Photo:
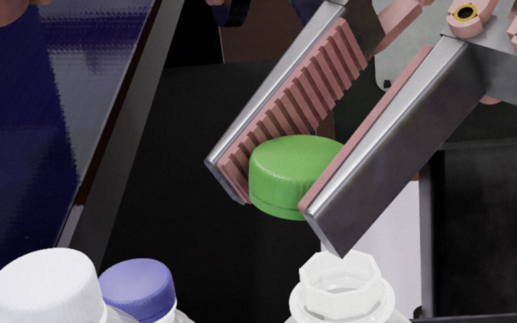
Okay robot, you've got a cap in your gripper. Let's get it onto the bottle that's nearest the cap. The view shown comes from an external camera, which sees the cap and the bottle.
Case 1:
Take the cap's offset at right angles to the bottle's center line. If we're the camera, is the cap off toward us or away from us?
toward us
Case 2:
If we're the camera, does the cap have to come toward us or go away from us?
away from us
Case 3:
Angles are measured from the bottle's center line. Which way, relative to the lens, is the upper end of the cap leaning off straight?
Away from the lens
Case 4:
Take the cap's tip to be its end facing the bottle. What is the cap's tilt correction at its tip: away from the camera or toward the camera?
The tip needs 3° away from the camera.
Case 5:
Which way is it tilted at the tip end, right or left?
left
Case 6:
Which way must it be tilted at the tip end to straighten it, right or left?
right
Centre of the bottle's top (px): (339, 271)
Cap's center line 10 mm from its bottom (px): (303, 160)
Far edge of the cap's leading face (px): (300, 169)
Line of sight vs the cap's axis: 62 degrees
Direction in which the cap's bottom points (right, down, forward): [-0.01, 0.90, 0.44]
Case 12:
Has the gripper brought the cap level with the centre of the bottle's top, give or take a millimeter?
No
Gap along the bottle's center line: 29.0 mm
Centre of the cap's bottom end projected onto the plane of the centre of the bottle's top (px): (310, 279)
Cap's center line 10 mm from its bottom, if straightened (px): (299, 162)
